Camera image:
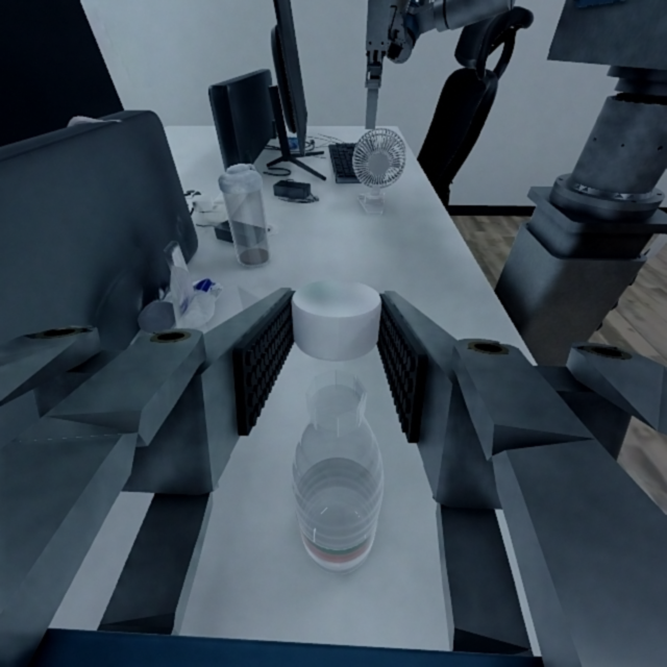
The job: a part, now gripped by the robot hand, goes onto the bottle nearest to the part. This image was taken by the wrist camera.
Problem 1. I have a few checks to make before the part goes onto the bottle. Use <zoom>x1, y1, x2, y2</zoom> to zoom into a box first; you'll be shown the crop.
<zoom>250, 260, 430, 440</zoom>
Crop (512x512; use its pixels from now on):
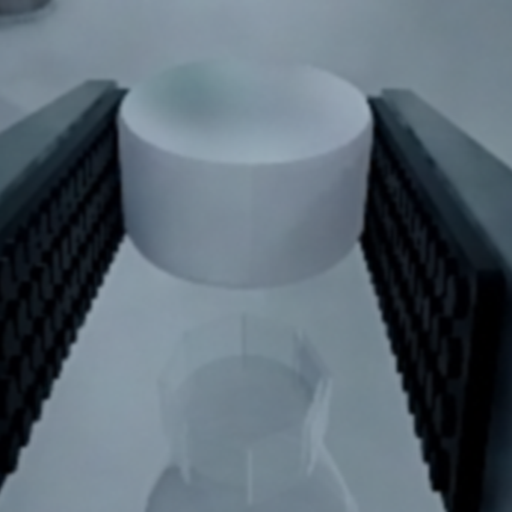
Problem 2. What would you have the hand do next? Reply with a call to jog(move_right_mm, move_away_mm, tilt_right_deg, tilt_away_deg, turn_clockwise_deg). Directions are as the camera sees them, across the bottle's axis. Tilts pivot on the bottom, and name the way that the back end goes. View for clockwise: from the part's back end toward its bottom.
jog(0.2, -3.0, -1, -11, 0)
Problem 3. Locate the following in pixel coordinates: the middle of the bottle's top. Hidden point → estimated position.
(243, 377)
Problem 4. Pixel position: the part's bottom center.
(243, 225)
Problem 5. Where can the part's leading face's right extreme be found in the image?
(360, 227)
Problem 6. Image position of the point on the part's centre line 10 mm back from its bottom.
(244, 162)
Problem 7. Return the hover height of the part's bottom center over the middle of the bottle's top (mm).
30.5
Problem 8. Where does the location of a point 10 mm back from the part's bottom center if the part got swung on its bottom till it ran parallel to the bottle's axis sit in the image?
(243, 170)
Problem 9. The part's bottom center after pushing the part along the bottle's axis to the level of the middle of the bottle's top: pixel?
(242, 362)
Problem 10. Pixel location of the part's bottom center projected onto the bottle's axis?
(244, 240)
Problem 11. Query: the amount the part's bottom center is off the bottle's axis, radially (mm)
3.0
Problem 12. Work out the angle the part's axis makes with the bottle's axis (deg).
11
